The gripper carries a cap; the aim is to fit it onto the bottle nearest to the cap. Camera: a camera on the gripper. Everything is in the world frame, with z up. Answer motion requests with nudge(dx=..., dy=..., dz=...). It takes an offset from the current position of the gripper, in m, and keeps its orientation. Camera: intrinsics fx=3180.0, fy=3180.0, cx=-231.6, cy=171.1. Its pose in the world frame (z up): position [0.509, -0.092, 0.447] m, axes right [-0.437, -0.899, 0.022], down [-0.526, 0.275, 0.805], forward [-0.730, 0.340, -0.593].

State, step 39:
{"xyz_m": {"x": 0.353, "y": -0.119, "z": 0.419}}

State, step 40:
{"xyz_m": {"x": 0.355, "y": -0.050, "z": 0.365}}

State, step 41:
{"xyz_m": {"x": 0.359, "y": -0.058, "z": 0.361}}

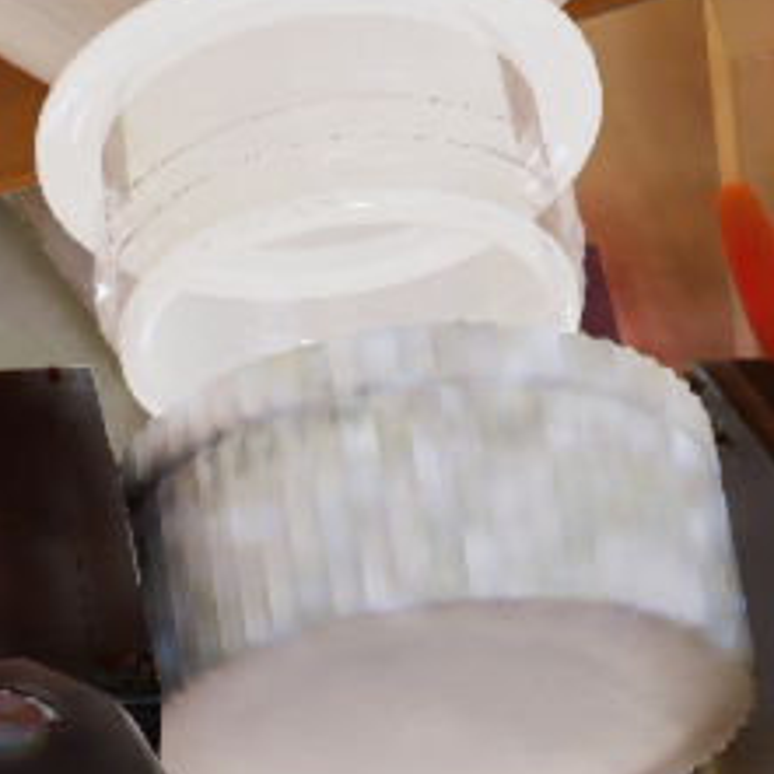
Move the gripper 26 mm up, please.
nudge(dx=0.000, dy=0.000, dz=0.026)

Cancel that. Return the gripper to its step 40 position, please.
nudge(dx=-0.004, dy=0.008, dz=0.004)
